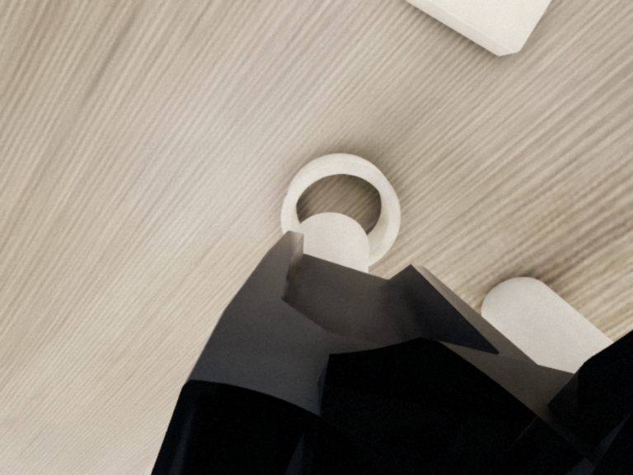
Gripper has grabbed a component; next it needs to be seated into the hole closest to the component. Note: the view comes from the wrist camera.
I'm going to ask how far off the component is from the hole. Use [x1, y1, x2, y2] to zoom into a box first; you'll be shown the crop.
[230, 130, 450, 350]
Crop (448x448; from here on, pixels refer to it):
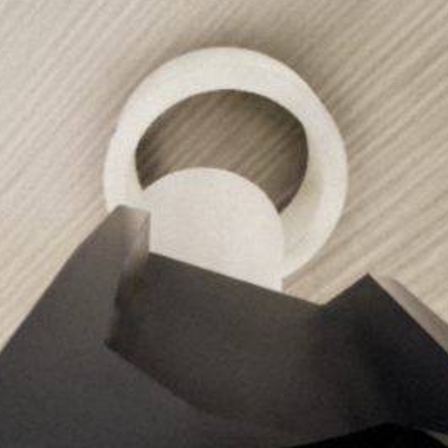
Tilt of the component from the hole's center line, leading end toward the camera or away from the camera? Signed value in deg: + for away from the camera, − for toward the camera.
0
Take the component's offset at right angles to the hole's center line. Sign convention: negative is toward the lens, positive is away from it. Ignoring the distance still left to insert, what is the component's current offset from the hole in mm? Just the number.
3.0
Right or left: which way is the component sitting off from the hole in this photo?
left
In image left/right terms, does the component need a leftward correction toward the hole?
No
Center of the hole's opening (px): (225, 187)
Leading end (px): (201, 243)
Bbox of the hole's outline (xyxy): [128, 89, 322, 274]
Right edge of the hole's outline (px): (324, 178)
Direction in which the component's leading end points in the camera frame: [0.00, -0.39, 0.92]
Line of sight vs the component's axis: 25°
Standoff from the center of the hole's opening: 14.7 mm
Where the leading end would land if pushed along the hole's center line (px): (200, 206)
